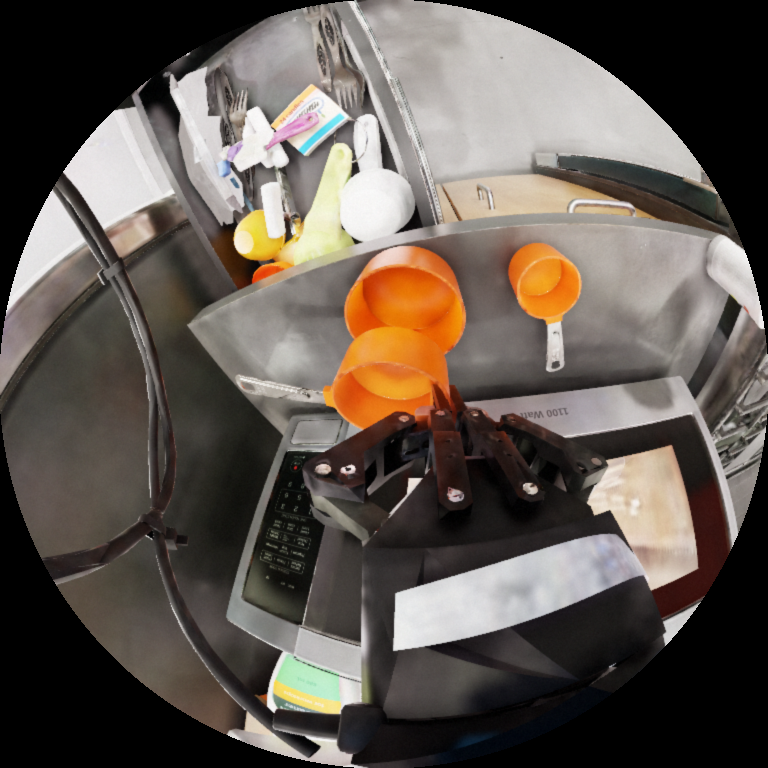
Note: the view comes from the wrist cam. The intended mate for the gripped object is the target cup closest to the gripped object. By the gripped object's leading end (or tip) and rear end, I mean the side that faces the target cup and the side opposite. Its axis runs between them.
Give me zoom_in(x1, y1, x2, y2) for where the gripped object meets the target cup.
zoom_in(280, 200, 530, 450)
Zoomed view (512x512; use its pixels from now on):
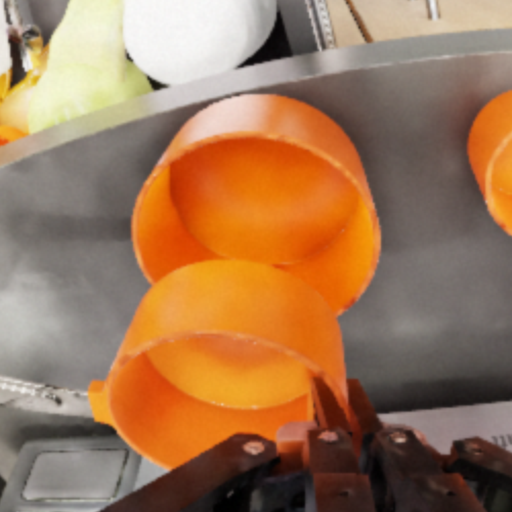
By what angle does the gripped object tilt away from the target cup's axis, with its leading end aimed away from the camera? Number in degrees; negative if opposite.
0
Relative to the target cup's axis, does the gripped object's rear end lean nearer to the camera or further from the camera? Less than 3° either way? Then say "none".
none
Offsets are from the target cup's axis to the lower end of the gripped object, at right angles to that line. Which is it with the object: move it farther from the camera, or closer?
Move it closer to the camera, 19.2 mm.
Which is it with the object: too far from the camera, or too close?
Too far from the camera, 19.2 mm.
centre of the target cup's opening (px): (254, 248)
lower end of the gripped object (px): (237, 341)
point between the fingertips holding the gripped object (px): (331, 404)
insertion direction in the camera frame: [0.14, -0.74, 0.65]
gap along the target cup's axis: 28.2 mm
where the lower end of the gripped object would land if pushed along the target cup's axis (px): (245, 289)
